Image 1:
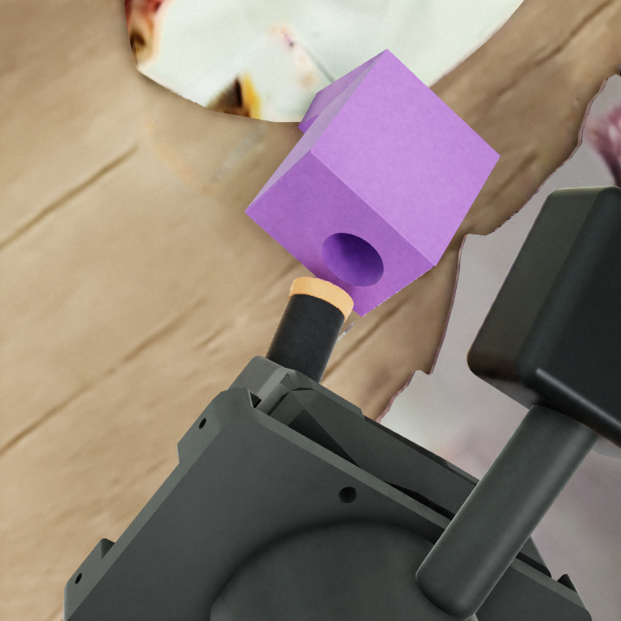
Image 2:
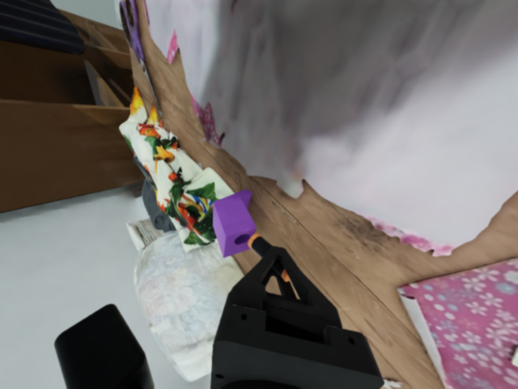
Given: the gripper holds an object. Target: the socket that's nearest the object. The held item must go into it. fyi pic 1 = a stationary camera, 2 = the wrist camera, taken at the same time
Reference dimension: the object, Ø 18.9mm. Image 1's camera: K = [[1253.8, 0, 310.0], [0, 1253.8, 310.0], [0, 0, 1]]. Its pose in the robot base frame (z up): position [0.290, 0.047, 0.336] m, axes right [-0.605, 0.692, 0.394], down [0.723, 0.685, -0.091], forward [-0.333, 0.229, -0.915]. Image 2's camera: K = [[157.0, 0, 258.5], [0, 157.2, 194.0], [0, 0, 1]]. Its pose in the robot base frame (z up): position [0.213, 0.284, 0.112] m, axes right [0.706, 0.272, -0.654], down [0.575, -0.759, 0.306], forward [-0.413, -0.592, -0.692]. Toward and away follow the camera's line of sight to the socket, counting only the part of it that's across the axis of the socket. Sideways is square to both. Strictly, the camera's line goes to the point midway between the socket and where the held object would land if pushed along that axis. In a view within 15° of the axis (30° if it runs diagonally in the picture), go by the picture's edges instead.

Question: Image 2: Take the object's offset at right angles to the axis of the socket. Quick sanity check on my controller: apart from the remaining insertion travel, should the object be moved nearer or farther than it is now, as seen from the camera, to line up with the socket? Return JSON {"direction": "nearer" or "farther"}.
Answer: {"direction": "nearer"}
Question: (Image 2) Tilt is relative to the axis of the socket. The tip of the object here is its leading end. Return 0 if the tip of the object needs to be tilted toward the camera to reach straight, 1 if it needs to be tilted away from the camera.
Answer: 0
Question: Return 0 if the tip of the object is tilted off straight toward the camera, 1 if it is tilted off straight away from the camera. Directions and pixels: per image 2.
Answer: 1
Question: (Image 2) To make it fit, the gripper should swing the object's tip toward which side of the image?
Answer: Right
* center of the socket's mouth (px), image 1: x=352, y=260
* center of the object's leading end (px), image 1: x=323, y=292
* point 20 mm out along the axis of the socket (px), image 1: x=322, y=304
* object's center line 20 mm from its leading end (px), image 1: x=299, y=352
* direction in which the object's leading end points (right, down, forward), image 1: [0.35, -0.86, 0.37]
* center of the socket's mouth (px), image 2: x=242, y=239
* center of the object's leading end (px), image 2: x=253, y=239
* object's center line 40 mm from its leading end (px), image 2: x=278, y=262
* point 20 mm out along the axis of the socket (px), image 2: x=248, y=254
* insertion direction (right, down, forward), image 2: [-0.43, -0.65, 0.63]
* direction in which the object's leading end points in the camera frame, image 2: [-0.67, -0.39, 0.63]
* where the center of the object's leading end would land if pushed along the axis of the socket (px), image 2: x=251, y=236
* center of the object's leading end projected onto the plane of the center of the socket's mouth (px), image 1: x=331, y=280
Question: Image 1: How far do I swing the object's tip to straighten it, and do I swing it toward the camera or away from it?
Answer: 17°, away from the camera
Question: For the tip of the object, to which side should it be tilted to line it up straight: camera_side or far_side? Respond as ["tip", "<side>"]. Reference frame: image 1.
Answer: ["tip", "far_side"]
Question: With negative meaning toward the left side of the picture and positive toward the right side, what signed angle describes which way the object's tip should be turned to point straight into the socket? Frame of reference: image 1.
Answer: +10°
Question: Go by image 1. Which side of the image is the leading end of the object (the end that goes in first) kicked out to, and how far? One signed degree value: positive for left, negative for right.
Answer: 10°
